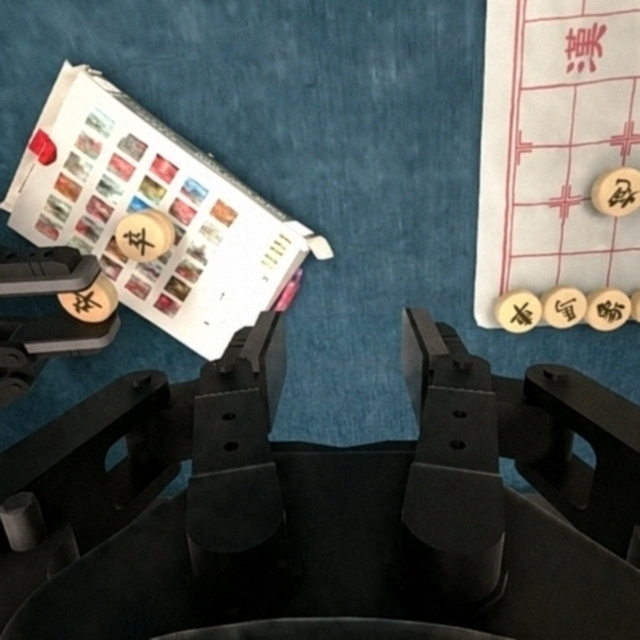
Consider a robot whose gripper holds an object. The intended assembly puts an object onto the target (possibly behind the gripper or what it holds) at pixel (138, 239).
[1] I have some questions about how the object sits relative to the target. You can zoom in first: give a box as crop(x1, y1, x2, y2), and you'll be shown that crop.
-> crop(10, 180, 180, 350)
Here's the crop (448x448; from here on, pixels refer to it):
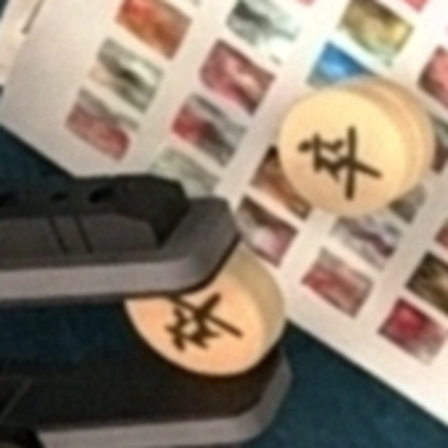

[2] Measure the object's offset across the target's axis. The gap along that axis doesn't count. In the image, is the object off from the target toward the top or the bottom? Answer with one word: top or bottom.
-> bottom

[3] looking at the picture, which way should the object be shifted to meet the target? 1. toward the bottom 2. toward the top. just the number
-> 2

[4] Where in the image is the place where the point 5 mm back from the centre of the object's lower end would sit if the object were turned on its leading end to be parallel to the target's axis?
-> [207, 297]

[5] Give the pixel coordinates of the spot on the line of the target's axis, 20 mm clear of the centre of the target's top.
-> [298, 179]

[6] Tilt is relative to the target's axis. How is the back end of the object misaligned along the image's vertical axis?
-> Tilted down

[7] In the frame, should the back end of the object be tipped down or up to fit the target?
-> up

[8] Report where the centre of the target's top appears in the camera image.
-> [339, 155]

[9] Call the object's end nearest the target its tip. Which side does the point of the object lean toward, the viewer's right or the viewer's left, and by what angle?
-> The viewer's right, 7°

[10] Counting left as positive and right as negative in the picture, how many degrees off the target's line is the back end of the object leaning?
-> 7°

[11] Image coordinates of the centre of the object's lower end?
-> [220, 289]

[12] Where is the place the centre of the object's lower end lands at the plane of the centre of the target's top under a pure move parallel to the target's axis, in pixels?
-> [293, 240]

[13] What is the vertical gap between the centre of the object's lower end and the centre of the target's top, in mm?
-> 31.8
